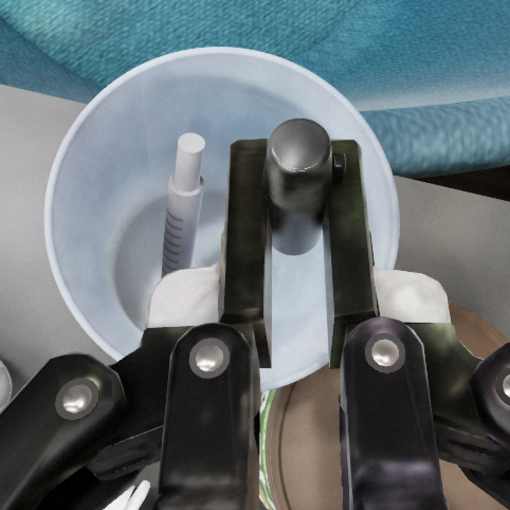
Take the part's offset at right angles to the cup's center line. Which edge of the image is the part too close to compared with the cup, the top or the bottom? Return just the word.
bottom
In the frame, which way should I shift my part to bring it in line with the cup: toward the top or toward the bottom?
top
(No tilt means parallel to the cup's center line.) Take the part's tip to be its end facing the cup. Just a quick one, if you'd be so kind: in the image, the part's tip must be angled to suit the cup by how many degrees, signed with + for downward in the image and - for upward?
-5°
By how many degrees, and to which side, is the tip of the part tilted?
11° to the right
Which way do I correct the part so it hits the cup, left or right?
left
